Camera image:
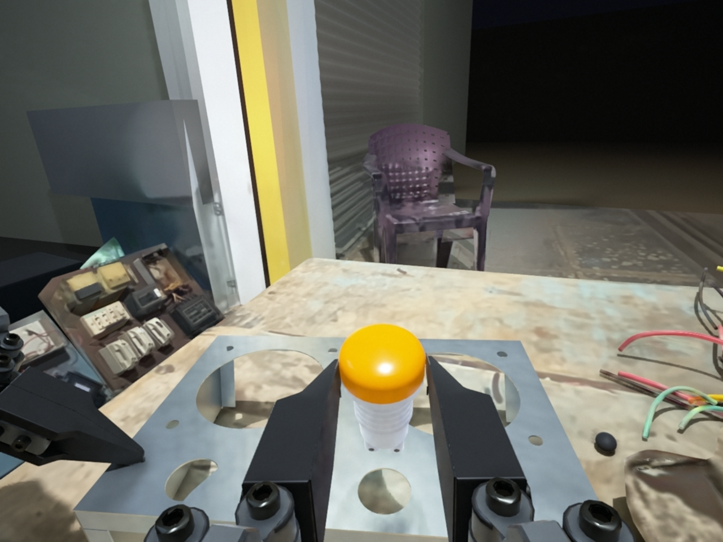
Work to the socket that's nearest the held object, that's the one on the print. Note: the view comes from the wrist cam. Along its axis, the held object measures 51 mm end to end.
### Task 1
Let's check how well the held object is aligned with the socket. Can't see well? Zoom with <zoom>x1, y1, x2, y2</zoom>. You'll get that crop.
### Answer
<zoom>280, 272, 550, 542</zoom>
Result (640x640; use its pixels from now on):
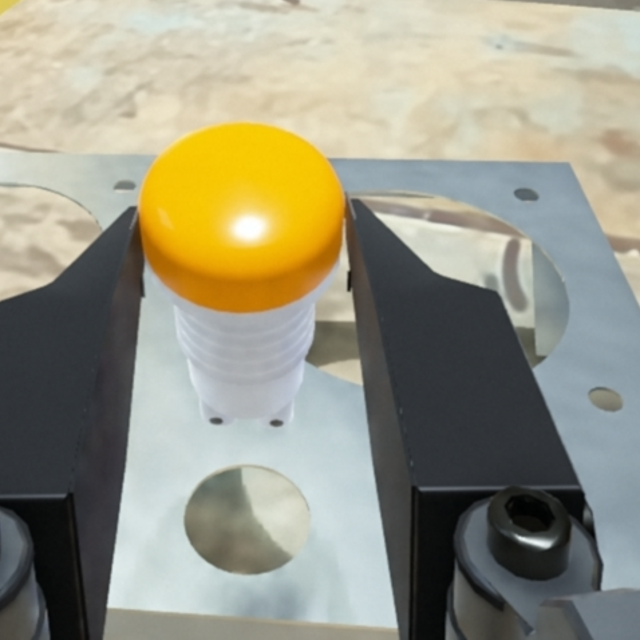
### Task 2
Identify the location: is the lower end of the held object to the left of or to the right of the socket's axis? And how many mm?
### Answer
right, 1 mm
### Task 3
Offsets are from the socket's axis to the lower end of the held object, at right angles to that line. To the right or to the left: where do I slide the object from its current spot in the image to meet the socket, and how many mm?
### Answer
To the left, 1 mm
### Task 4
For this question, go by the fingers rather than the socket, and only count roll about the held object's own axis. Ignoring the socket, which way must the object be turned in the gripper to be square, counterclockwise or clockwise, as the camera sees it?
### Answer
It must be turned counterclockwise in the gripper.
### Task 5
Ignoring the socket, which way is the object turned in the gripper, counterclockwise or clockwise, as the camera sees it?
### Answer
It's turned clockwise in the gripper.
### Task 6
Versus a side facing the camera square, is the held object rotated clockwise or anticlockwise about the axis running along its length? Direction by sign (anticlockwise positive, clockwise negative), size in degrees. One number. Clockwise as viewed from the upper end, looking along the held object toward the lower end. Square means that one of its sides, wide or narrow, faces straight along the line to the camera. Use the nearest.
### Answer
-3
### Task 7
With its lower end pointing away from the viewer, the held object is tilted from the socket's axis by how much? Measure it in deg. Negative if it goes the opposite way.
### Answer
14
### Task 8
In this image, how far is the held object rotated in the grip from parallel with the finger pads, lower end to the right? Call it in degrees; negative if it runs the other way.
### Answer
0
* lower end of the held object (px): (247, 397)
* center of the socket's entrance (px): (246, 516)
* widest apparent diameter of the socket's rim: 127 px
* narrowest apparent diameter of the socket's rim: 111 px
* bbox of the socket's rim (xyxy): [183, 464, 310, 575]
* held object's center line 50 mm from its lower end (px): (239, 179)
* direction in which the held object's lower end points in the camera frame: [0.05, 0.81, 0.58]
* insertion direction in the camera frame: [0.04, 0.93, 0.37]
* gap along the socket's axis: 26 mm
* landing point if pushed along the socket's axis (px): (250, 515)
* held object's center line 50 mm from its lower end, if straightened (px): (240, 123)
